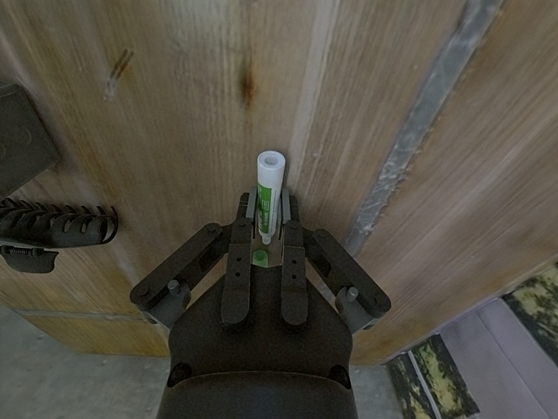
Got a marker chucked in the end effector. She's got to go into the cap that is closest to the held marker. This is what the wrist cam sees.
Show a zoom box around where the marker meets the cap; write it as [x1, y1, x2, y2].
[220, 190, 320, 290]
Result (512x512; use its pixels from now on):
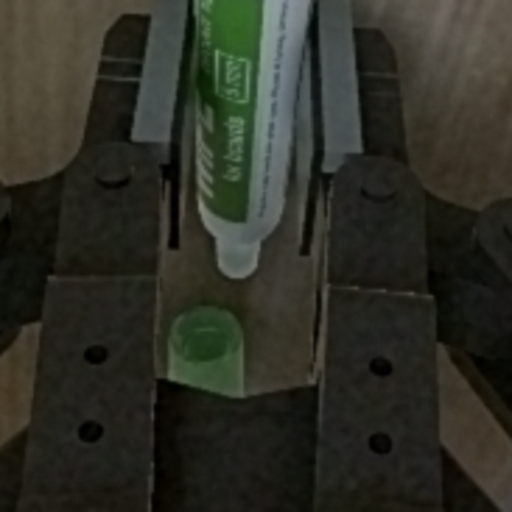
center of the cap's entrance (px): [206, 334]
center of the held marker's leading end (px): [231, 277]
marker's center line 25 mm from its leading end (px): [235, 216]
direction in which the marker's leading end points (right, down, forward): [-0.08, 0.59, 0.80]
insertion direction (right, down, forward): [-0.05, 0.74, 0.68]
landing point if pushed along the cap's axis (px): [231, 317]
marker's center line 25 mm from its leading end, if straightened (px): [233, 197]

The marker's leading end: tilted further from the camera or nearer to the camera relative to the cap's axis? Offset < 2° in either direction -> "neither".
further

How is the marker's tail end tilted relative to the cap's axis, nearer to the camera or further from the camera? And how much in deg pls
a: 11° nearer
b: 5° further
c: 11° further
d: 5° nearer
a

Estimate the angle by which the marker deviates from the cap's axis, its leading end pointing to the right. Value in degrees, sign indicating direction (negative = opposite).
-1

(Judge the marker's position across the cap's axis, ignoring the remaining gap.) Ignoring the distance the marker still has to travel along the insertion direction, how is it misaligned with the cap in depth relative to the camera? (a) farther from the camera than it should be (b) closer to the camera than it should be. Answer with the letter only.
a

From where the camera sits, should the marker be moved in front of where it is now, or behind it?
in front
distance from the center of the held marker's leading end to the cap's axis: 7 mm
